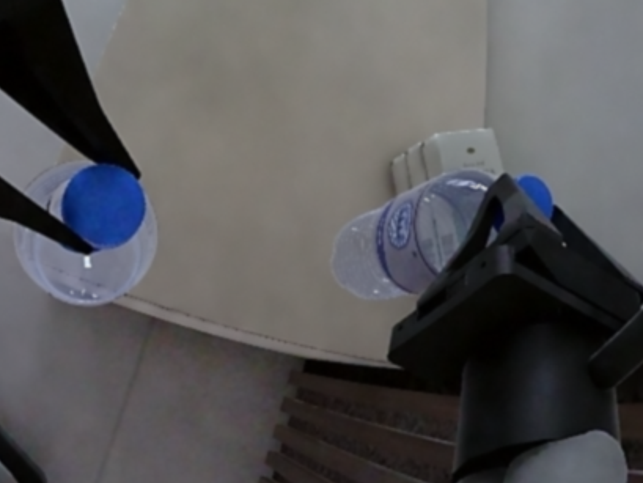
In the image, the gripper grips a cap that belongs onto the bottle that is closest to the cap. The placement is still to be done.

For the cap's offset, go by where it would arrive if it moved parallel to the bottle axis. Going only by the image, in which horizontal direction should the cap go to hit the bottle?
Leftward

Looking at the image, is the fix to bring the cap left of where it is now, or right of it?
The fix is to bring it left.
